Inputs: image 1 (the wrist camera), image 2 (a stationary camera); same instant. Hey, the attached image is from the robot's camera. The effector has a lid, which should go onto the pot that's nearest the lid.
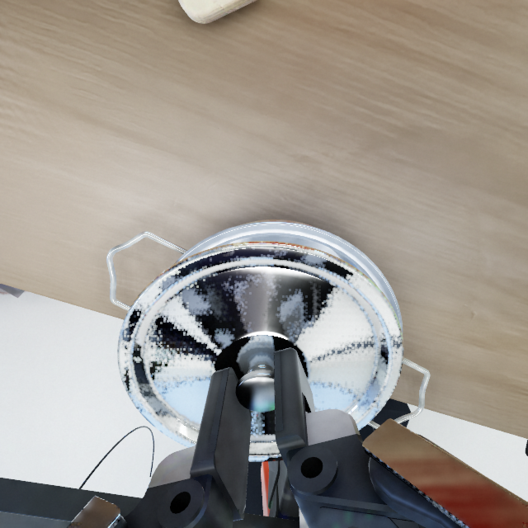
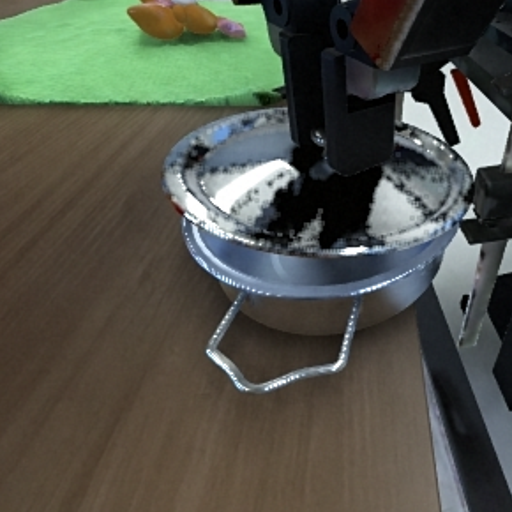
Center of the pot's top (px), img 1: (273, 346)
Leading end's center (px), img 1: (261, 365)
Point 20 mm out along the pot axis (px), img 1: (272, 379)
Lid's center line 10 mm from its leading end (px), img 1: (262, 386)
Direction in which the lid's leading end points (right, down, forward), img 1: [-0.02, -0.46, 0.89]
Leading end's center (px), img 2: (336, 166)
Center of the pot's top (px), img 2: (335, 187)
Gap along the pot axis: 0.0122 m
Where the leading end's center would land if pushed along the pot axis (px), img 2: (338, 193)
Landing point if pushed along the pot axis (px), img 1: (263, 346)
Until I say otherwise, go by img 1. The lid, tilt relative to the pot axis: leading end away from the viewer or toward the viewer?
Toward
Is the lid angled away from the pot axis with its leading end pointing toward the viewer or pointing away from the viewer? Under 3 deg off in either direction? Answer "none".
Toward
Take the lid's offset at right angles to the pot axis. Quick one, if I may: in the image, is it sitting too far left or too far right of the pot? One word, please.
left
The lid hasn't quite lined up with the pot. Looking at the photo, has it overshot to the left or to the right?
It has overshot to the left.
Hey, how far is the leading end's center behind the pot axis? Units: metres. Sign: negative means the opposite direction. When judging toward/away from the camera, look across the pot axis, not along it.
0.0003
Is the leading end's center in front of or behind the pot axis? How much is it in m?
0.0003 m behind
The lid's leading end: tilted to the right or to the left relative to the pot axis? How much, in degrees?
3.9 deg left
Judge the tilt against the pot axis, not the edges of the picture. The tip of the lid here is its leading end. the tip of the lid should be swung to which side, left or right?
right
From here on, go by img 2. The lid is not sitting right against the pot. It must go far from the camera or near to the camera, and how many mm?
Far from the camera, by 4.0 mm.
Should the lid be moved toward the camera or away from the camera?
away from the camera
